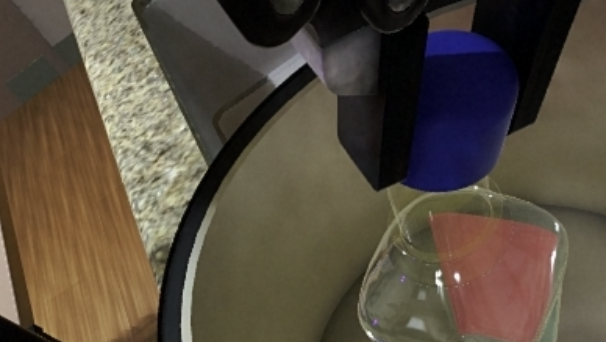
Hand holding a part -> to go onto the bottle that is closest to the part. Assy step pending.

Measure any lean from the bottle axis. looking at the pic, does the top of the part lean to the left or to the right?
right

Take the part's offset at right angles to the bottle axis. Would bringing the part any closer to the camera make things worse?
No

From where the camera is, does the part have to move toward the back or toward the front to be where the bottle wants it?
front

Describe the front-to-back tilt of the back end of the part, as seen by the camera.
Leaning toward the camera

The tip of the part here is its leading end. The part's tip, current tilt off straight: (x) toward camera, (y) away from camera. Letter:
y

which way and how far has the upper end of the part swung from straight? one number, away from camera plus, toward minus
-3°

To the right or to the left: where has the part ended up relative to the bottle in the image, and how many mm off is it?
To the right, 2.0 mm

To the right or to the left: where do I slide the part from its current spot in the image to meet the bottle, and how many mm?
To the left, 2.0 mm
